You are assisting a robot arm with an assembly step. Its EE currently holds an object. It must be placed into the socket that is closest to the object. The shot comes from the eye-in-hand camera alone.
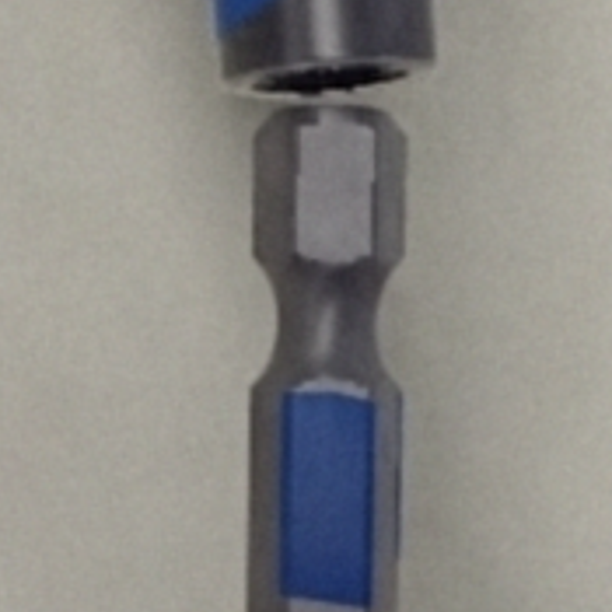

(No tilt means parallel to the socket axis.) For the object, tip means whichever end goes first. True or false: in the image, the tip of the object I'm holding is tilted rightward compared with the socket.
True

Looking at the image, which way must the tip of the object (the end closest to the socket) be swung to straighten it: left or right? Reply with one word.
left
